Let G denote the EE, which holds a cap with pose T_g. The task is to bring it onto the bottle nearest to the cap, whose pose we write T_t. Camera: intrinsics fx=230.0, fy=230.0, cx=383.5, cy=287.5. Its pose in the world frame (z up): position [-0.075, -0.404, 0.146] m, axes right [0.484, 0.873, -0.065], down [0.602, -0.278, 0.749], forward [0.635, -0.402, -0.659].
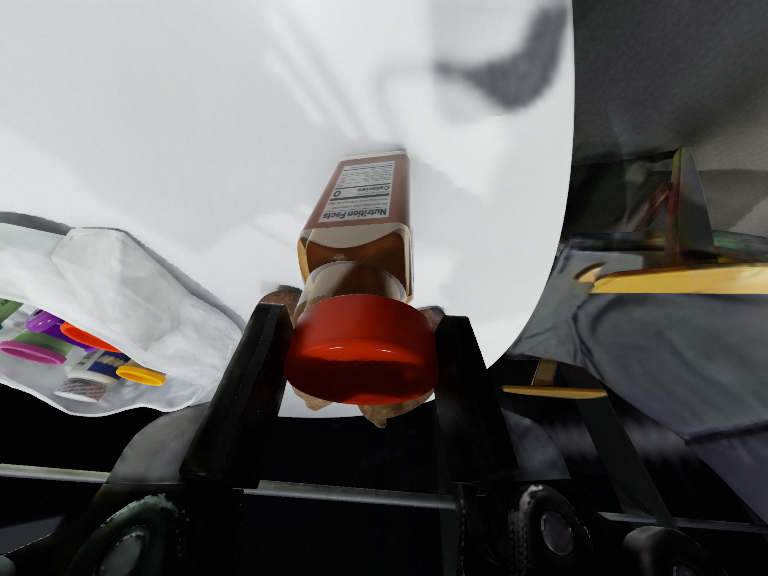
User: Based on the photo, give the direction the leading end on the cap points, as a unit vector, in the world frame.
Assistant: [-0.01, -0.06, -1.00]
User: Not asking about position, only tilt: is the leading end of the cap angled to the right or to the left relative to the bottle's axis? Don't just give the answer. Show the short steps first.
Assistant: Leading end at (366, 337)
10 mm back along its center line: (364, 366)
If it were straight, that would be at (362, 367)
The difference has a component of 1.8 px to the right
At about 3.32 px/mm, that's 1.8 / 3.32 = 0.5 mm
Its rear end leans asin(0.5 / 10) = 3° that way, so its leading end points to the left
So: Left
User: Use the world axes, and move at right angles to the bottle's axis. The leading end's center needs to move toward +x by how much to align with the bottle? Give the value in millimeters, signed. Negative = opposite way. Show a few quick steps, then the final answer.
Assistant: Move to the right ≈ -5.7 mm, along [0.62, 0.78, 0.00]
Move further from the camera ≈ 2.1 mm, along [0.78, -0.62, 0.00]
x: -5.7 × 0.62 + 2.1 × 0.78 = -1.9 mm
So: -1.9
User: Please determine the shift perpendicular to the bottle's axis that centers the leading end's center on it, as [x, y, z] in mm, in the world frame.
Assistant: [-1.9, -5.7, 0.0]
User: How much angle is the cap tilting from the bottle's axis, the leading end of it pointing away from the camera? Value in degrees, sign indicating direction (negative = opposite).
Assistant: 1
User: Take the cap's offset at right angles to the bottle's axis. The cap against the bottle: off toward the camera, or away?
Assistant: toward the camera
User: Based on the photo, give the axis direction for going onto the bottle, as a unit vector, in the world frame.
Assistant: [0.00, 0.00, -1.00]
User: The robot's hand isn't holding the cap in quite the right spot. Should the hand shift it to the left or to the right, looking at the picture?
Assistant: It should shift it to the left.
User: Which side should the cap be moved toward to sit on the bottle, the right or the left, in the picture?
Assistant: left
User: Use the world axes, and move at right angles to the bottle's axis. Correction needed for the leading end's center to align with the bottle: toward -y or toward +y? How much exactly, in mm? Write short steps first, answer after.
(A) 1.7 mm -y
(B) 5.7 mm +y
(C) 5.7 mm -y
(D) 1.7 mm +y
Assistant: Move to the right ≈ -5.7 mm, along [0.62, 0.78, 0.00]
Move further from the camera ≈ 2.1 mm, along [0.78, -0.62, 0.00]
y: -5.7 × 0.78 + 2.1 × -0.62 = -5.7 mm
So: C
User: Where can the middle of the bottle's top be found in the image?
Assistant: (350, 330)
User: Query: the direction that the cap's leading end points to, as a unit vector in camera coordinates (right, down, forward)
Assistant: [0.01, -0.74, 0.67]
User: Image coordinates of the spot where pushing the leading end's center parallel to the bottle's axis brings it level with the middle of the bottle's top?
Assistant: (367, 330)
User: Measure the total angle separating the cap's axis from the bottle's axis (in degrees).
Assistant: 3
